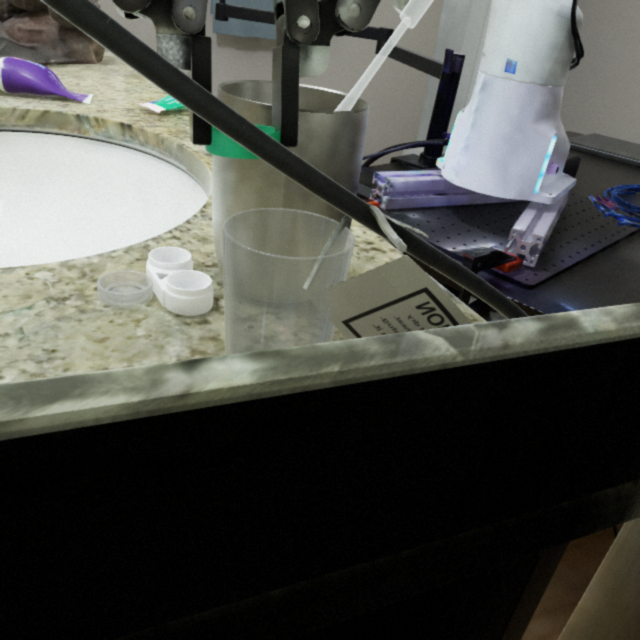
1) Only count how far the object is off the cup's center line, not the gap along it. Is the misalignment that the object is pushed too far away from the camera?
Yes
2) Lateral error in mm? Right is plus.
-21 mm
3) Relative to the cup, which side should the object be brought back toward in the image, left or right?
Right
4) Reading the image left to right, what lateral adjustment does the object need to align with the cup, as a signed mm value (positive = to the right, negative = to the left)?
+21 mm
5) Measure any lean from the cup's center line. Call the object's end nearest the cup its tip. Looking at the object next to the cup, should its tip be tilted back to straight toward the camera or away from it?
Its tip should be tilted back away from the camera.
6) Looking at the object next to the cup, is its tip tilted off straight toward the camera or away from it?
Its tip is tilted off toward the camera.
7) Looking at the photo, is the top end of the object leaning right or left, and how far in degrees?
Left, 3.0°
